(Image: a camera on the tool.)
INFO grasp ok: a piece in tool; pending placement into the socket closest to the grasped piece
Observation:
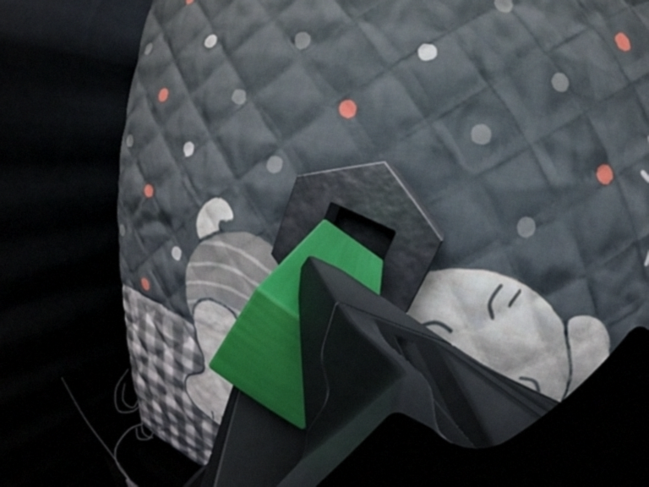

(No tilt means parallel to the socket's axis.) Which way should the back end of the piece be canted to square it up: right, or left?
It should be canted left.
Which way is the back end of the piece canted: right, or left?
It's canted right.
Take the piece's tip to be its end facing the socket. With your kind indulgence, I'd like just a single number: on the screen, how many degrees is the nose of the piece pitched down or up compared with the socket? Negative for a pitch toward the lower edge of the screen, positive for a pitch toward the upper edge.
+5°
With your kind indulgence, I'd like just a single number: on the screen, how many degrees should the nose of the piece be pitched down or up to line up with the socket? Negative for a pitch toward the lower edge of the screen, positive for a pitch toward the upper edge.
-5°
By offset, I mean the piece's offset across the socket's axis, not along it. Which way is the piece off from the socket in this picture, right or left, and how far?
Left, 3.7 mm
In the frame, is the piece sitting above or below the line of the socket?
Below
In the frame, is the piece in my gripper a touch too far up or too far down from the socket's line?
down
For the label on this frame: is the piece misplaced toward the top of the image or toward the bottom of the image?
Bottom
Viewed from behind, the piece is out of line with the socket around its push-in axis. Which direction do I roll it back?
Counterclockwise
